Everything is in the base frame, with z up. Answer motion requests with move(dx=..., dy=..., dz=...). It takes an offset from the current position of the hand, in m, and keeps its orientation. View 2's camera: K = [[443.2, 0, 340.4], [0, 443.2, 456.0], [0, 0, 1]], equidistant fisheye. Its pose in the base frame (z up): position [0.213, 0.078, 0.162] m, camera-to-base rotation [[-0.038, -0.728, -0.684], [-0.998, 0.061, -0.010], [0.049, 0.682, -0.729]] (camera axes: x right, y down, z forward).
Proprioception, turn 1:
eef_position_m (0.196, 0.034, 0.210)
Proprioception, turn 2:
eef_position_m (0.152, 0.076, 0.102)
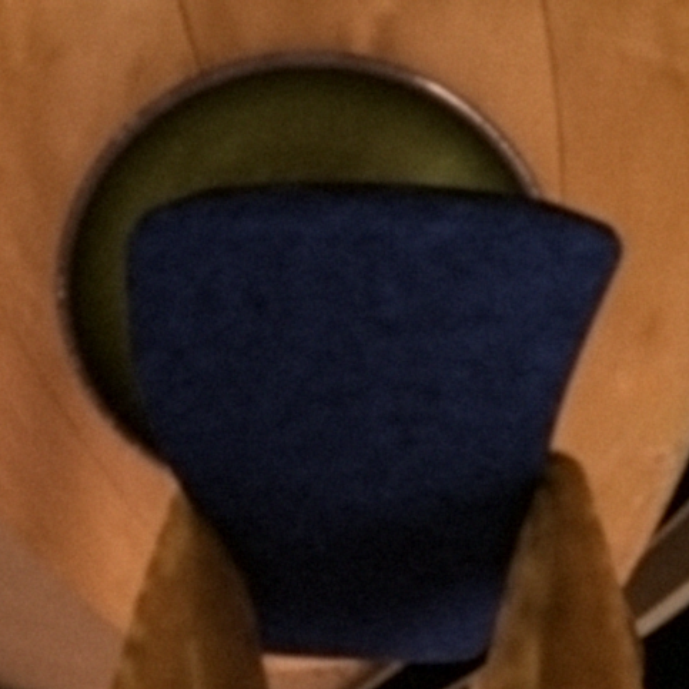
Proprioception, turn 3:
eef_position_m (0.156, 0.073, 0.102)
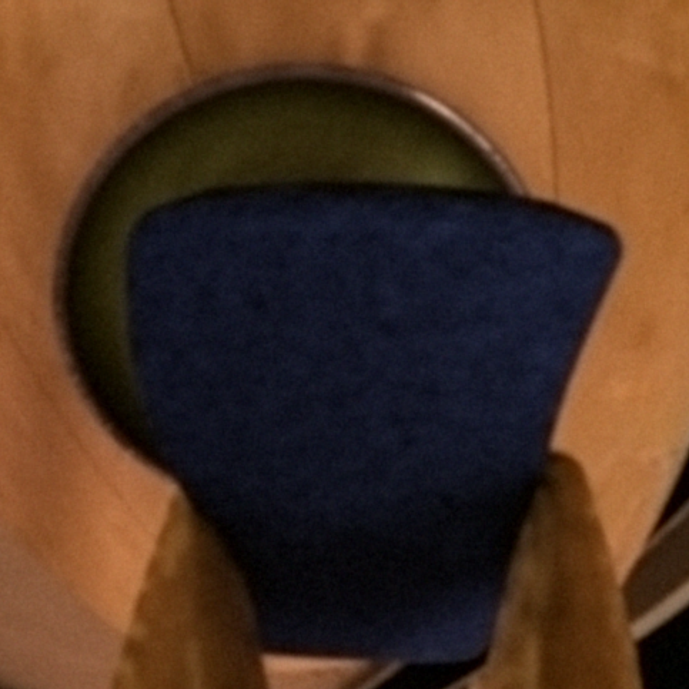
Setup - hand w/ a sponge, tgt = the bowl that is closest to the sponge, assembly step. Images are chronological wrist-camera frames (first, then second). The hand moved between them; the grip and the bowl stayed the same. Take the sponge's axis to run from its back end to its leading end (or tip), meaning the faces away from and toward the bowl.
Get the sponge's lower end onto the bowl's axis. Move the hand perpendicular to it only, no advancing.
move(dx=-0.016, dy=0.019, dz=0.000)

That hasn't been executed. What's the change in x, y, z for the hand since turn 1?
(-0.040, 0.039, -0.108)
